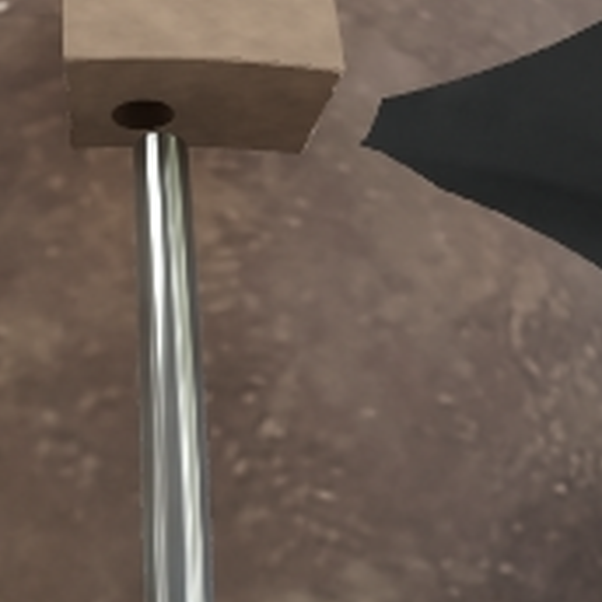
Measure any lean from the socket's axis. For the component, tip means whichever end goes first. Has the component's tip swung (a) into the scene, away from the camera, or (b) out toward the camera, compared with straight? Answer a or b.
a

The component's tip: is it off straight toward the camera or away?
Away, by 15°.

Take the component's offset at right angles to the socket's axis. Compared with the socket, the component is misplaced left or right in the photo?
Right

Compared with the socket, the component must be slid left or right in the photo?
Left

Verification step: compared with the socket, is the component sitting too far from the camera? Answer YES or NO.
NO
